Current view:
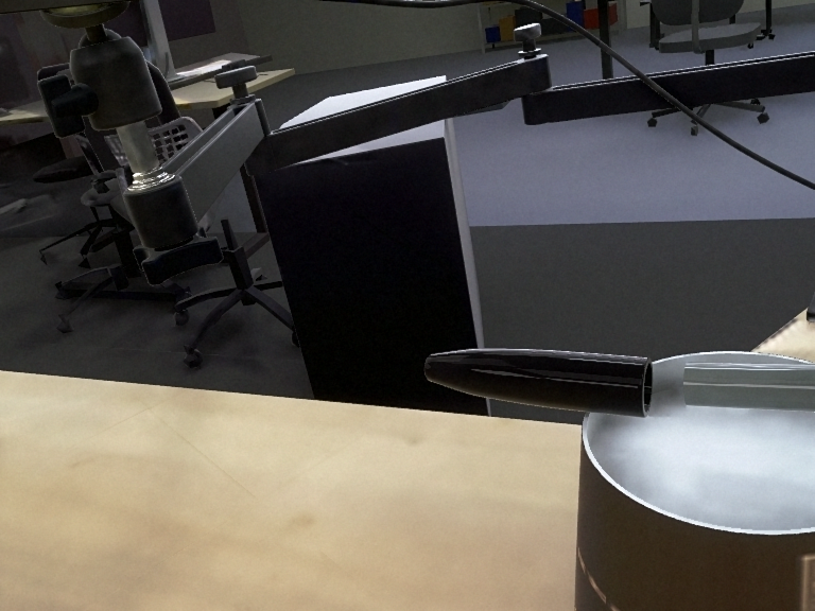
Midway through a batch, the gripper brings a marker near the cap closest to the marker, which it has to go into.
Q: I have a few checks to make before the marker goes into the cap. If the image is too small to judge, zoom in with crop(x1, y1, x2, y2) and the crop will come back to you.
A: crop(605, 280, 815, 490)
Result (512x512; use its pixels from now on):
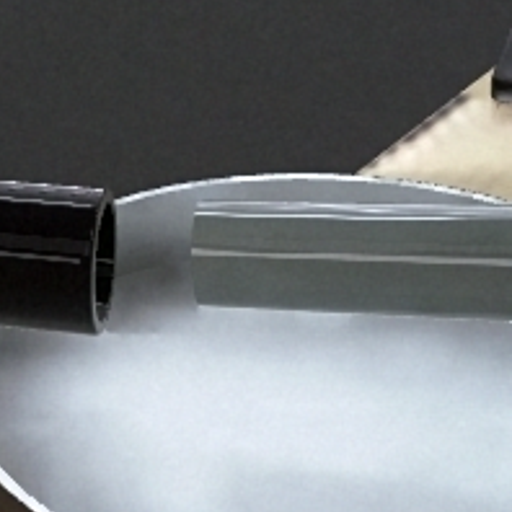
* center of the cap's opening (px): [104, 261]
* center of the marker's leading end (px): [200, 253]
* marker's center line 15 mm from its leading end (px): [399, 259]
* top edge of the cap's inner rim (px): [108, 201]
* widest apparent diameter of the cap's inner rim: 121 px
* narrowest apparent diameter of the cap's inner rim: 19 px
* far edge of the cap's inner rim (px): [114, 262]
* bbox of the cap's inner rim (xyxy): [94, 201, 114, 322]
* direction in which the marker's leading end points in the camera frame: [-0.87, 0.02, 0.50]
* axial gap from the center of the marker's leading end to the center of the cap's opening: 8 mm
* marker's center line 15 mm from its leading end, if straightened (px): [400, 270]
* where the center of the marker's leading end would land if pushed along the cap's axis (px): [104, 244]
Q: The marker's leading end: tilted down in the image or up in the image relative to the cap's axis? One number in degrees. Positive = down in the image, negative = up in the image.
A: +3
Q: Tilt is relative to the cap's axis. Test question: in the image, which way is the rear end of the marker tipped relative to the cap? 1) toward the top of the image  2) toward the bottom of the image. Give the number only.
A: 1
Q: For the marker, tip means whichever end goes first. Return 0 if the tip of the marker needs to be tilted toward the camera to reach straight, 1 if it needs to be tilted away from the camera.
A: 0
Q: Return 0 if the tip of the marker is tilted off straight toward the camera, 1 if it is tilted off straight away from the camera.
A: 1
